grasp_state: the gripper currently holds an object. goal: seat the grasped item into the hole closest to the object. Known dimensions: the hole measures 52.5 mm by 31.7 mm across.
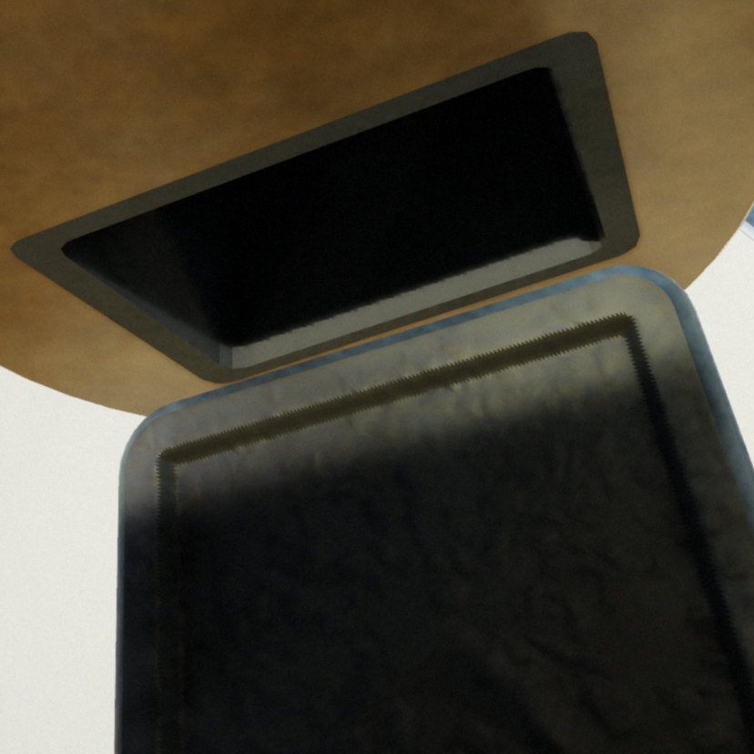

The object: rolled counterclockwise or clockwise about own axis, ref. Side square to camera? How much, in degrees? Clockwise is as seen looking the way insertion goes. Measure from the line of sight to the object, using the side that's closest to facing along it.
counterclockwise, 16°

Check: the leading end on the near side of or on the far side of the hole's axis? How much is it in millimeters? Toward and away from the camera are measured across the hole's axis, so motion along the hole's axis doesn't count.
0 mm

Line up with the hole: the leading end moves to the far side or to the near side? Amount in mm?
0 mm

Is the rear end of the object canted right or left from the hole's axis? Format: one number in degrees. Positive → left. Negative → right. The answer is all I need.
-1

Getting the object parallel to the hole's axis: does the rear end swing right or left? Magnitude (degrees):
left, 1°

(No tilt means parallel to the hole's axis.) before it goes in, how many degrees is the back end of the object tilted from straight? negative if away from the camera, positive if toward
-7°
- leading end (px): x=431, y=378
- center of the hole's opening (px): x=358, y=247
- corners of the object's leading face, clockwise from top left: x=131, y=406, x=648, y=241, x=670, y=355, x=293, y=464
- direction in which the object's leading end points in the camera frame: [-0.19, -0.87, 0.45]
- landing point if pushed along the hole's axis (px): x=408, y=239
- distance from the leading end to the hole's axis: 6 mm
